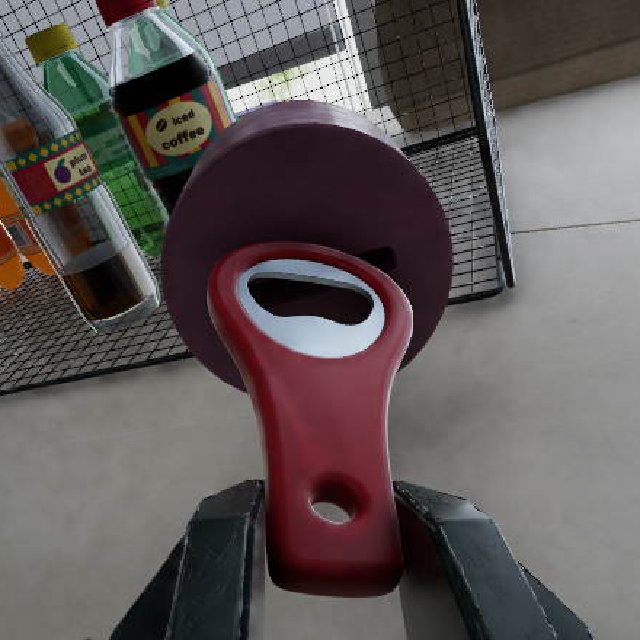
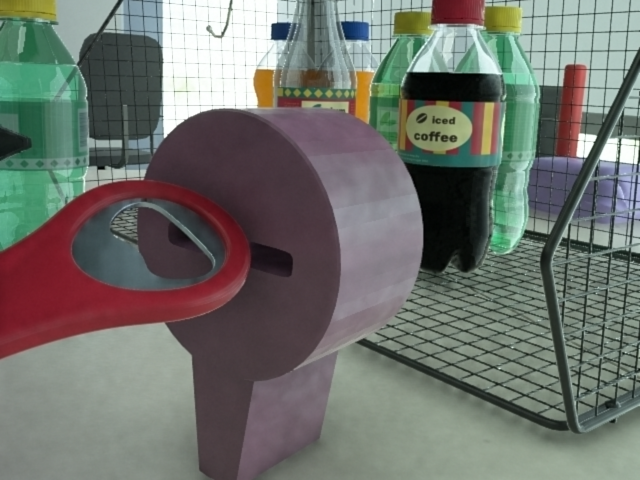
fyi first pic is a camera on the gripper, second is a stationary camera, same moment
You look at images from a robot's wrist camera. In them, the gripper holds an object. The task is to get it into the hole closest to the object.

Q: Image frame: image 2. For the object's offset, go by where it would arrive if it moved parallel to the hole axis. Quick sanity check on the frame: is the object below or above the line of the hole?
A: Above

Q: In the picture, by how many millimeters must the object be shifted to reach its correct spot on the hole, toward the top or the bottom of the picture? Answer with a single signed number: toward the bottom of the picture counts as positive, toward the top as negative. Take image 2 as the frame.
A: +8 mm

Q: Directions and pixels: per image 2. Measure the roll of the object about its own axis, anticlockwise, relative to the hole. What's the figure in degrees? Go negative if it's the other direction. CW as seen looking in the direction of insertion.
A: -27

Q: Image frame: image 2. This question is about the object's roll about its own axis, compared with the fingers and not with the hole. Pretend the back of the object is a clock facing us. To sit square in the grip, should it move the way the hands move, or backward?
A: It should move backward, 11°.

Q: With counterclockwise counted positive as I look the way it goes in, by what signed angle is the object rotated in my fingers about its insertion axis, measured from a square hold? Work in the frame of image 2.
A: -11°

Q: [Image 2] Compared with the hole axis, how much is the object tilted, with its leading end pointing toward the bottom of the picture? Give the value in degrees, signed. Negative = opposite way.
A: -9

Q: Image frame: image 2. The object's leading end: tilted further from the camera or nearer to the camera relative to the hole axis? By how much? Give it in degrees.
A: Nearer, 6°

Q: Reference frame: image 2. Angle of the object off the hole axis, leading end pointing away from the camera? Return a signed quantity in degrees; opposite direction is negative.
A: -6

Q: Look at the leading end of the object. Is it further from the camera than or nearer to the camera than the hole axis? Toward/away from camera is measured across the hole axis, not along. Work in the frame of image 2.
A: Nearer
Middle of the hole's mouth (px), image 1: (307, 282)
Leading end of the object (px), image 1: (306, 249)
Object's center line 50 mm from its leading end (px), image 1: (318, 376)
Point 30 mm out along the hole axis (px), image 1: (313, 331)
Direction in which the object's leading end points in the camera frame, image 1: [-0.04, -0.69, 0.72]
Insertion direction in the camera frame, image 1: [-0.03, -0.55, 0.83]
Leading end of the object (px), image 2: (226, 216)
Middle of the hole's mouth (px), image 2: (226, 247)
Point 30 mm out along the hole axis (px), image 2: (143, 266)
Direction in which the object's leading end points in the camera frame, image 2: [0.63, -0.31, 0.71]
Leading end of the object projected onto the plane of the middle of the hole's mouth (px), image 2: (234, 215)
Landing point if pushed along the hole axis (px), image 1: (305, 245)

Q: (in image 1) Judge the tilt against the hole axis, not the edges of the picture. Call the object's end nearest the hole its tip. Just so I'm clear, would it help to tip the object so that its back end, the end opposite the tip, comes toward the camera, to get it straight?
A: Yes

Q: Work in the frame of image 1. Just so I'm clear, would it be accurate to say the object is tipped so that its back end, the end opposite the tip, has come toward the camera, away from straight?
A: No
